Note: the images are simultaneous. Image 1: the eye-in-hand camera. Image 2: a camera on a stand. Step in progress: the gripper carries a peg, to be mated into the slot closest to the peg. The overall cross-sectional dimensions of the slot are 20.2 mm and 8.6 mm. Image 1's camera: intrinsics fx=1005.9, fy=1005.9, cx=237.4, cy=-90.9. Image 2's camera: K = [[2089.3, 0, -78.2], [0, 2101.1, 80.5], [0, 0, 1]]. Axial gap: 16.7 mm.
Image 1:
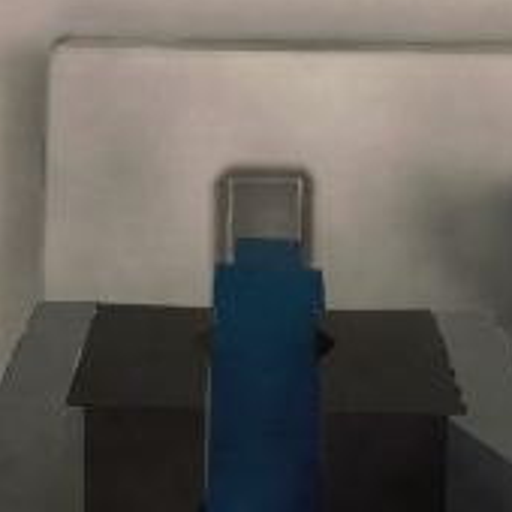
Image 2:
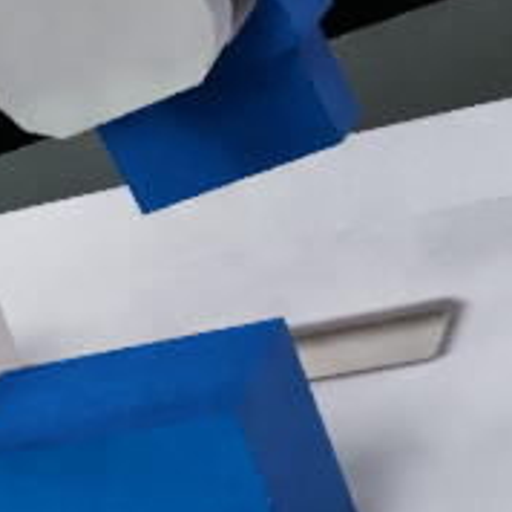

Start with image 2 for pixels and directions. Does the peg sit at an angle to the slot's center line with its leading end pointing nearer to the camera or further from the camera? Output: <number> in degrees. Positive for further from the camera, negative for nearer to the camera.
-3
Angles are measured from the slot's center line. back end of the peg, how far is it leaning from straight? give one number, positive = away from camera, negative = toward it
+3°
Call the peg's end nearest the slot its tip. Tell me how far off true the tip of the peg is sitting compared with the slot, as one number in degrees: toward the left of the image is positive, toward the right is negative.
-6°
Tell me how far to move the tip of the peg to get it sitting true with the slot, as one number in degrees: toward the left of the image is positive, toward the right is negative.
6°
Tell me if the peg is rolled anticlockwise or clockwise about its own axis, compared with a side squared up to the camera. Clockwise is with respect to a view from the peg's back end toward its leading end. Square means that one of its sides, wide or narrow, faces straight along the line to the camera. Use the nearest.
Clockwise
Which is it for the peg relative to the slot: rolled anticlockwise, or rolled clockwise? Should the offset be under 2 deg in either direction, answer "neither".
neither
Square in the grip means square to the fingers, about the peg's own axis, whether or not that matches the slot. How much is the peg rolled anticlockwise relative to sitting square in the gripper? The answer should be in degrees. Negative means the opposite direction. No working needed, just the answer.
0
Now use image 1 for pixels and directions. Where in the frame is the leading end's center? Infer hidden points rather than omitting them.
[267, 326]
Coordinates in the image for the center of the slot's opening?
[264, 267]
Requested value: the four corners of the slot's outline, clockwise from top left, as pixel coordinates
[228, 177], [303, 178], [301, 359], [225, 357]
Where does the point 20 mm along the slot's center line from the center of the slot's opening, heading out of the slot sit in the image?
[266, 339]
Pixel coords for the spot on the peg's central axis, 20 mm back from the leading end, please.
[267, 460]
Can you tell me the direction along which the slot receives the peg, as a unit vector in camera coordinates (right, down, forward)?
[0.02, 0.02, 1.00]
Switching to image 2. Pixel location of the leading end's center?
[251, 165]
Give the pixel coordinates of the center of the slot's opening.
[321, 351]
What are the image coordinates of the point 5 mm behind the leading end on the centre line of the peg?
[222, 109]
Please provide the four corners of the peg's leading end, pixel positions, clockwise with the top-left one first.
[165, 185], [361, 112], [344, 142], [142, 217]
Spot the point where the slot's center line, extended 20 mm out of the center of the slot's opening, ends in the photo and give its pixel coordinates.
[237, 126]
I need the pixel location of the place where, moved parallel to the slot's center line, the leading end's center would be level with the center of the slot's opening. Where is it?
[320, 352]
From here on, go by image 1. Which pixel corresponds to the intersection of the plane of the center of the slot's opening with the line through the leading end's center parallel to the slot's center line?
[265, 268]
